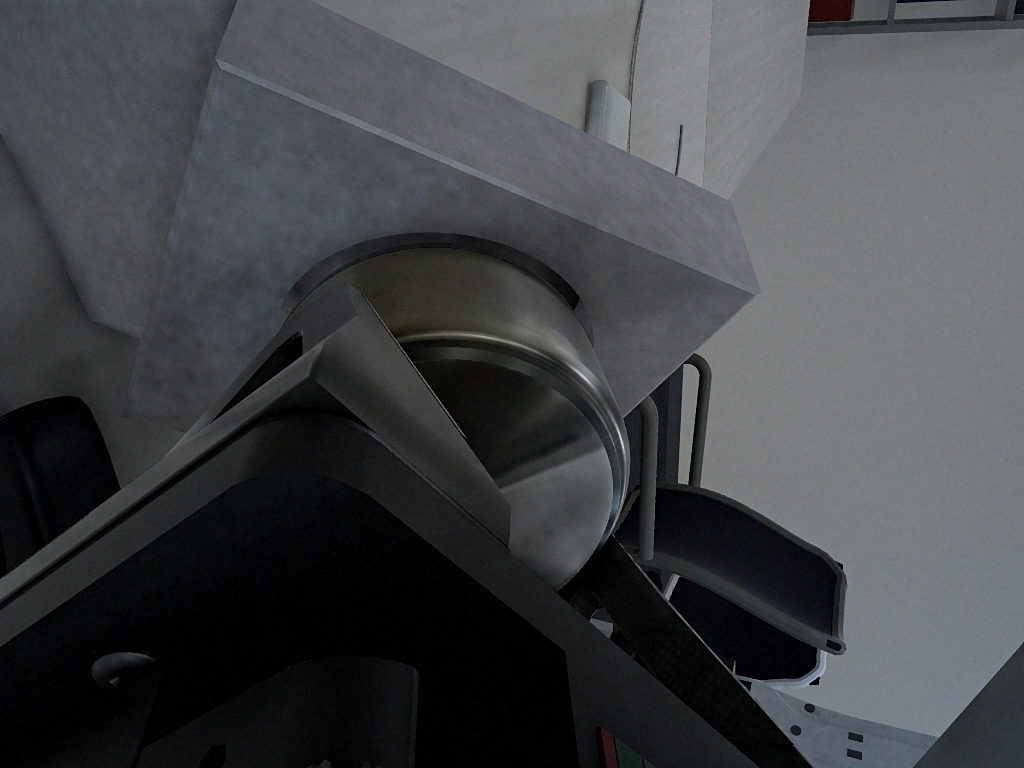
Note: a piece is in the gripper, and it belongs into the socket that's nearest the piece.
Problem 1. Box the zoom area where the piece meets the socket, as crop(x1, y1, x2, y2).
crop(190, 150, 760, 720)
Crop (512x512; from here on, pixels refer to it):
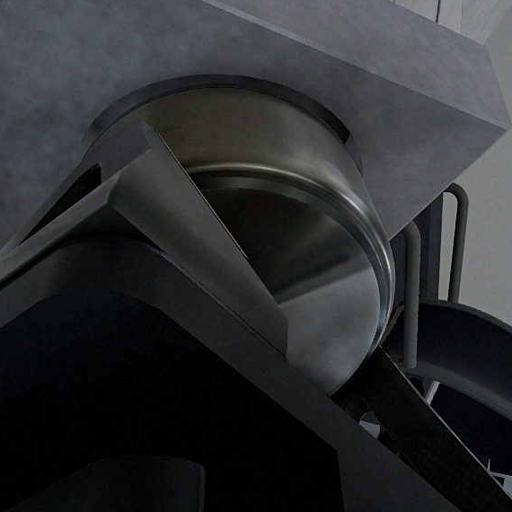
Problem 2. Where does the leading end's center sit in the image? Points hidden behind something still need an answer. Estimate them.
[220, 222]
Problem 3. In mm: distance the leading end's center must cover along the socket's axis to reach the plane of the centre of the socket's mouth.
13.5 mm
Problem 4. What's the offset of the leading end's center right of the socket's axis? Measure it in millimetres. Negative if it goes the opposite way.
-0.1
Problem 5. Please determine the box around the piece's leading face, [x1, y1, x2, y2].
[69, 82, 363, 334]
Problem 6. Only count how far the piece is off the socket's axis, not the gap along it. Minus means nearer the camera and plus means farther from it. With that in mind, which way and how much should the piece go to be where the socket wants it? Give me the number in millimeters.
+1.2 mm
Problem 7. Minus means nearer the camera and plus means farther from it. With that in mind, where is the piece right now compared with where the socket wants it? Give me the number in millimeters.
-1.2 mm
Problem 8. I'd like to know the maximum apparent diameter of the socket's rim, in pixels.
286
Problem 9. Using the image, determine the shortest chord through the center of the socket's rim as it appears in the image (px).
187
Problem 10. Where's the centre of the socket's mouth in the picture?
[222, 182]
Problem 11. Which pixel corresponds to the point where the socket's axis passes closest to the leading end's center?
[220, 224]
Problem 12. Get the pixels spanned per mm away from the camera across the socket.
2.6
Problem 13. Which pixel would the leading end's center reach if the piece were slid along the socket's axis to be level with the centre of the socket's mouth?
[221, 179]
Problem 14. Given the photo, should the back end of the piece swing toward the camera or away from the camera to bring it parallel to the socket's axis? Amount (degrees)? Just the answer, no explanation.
21 degrees away
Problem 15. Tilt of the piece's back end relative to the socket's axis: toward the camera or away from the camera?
Toward
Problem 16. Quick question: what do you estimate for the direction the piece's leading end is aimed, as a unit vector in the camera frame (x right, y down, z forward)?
[-0.12, -0.51, 0.85]
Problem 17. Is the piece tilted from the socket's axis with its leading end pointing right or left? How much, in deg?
3 degrees left
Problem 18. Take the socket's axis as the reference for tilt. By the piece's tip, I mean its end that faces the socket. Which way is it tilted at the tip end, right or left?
left
